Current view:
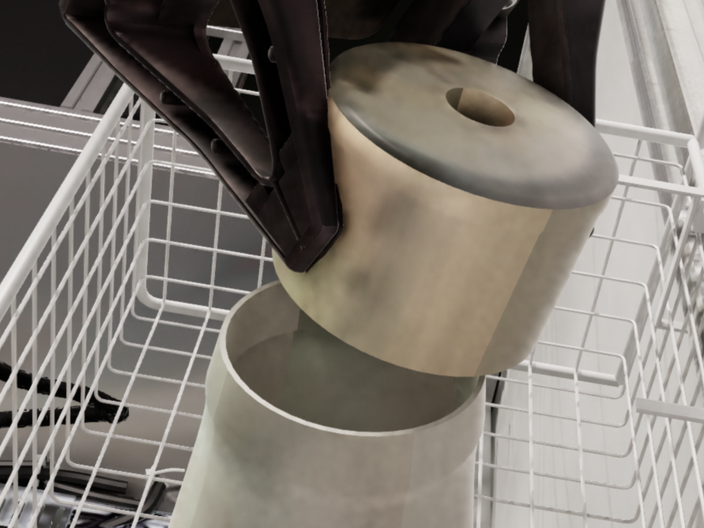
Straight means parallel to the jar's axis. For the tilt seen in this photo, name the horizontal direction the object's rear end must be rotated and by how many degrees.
Left, 9°
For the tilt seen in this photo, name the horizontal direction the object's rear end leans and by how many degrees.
Right, 9°
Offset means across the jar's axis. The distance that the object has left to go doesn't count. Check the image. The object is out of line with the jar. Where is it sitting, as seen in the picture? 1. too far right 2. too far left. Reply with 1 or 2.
1
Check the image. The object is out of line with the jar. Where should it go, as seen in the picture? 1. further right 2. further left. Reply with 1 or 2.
2
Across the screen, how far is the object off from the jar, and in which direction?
7.0 mm to the right
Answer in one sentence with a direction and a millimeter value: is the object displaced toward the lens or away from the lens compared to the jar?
It is displaced 12.7 mm away from the lens.
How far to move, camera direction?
12.7 mm toward the camera.
